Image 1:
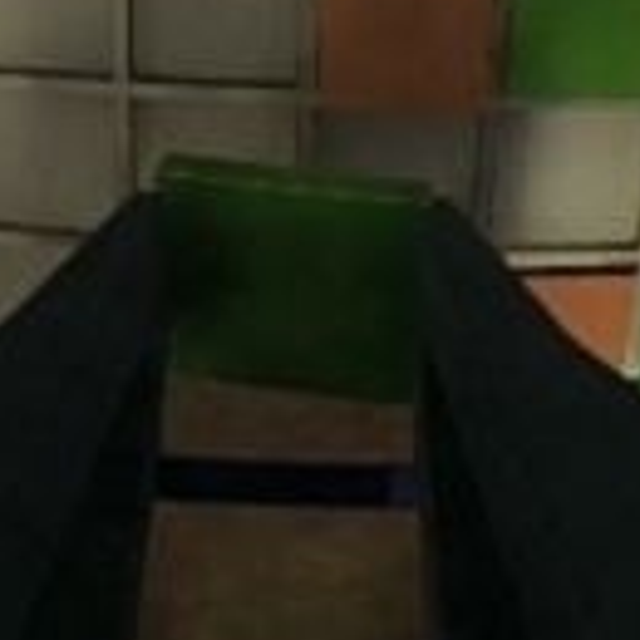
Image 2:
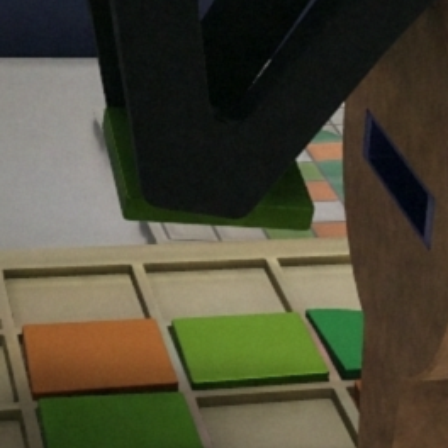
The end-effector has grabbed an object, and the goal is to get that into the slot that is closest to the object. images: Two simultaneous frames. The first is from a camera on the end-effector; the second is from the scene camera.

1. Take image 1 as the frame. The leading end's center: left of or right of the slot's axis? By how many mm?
2.9 mm right

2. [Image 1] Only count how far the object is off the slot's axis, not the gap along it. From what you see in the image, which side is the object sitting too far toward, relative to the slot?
The right
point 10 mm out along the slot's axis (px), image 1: (262,415)

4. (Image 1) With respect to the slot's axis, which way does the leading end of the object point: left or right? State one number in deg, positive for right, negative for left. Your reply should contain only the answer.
-1
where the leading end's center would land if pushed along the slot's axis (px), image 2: (391,171)
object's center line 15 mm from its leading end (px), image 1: (295,271)
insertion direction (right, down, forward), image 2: [0.93, -0.05, 0.37]
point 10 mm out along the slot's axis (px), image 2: (330,177)
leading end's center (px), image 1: (290,381)
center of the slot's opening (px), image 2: (396,176)
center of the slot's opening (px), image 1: (261,482)
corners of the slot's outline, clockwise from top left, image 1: (134,456), (393,466), (395,505), (125,494)
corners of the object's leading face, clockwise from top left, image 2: (280,118), (316,209), (311,232), (275,140)
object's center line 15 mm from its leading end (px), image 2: (193,165)

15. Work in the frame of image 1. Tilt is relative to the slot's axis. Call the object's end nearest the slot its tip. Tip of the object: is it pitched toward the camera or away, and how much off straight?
Away, 6°

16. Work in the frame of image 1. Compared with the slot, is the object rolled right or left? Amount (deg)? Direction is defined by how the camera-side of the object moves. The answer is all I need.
7 deg left
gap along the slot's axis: 14.5 mm

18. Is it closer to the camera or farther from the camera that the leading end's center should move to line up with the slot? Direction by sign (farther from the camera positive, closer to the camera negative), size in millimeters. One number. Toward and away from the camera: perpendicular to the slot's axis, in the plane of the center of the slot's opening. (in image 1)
-0.3
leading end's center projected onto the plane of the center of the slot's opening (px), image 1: (287,481)
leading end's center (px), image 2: (295,173)

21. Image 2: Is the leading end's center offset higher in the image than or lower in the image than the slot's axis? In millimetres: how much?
0.8 mm higher
